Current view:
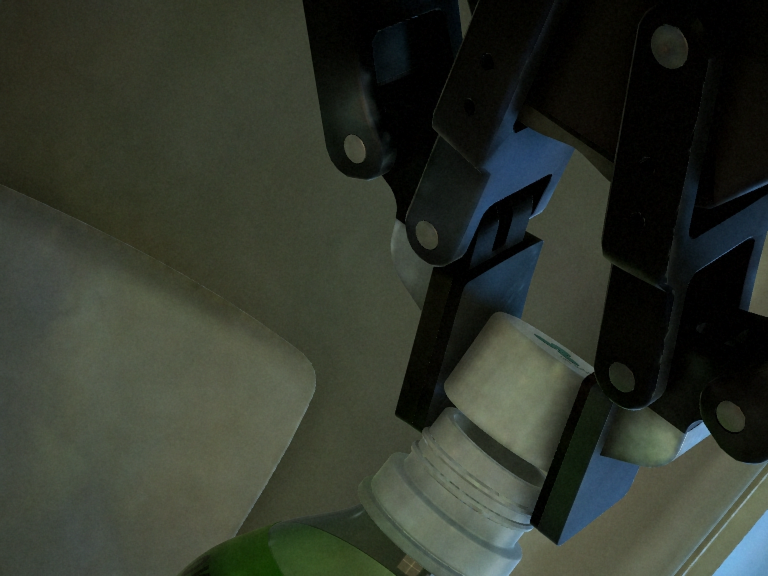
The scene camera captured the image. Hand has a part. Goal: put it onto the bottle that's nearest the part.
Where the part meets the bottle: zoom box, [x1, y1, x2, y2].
[390, 310, 640, 560]
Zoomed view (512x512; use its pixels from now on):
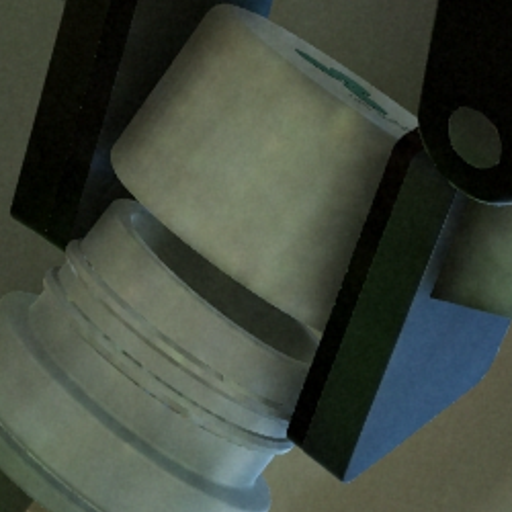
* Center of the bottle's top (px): [226, 286]
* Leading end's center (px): [246, 256]
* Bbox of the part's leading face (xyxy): [103, 156, 387, 360]
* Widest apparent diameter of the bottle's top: 284 px
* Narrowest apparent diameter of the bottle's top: 55 px
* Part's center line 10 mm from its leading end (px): [311, 163]
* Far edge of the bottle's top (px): [242, 265]
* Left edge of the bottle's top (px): [114, 197]
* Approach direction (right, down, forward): [-0.59, 0.79, 0.16]
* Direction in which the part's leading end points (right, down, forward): [-0.56, 0.82, 0.13]
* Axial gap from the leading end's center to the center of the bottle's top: 4 mm
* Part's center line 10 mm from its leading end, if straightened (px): [316, 167]
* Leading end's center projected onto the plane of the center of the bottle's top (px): [221, 288]
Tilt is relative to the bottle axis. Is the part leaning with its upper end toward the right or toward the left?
Its upper end is leaning toward the left.
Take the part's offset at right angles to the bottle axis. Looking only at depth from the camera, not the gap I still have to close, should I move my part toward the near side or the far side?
Toward the far side.
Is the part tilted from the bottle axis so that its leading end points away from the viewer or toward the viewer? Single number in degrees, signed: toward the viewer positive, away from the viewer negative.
+1
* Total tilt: 3°
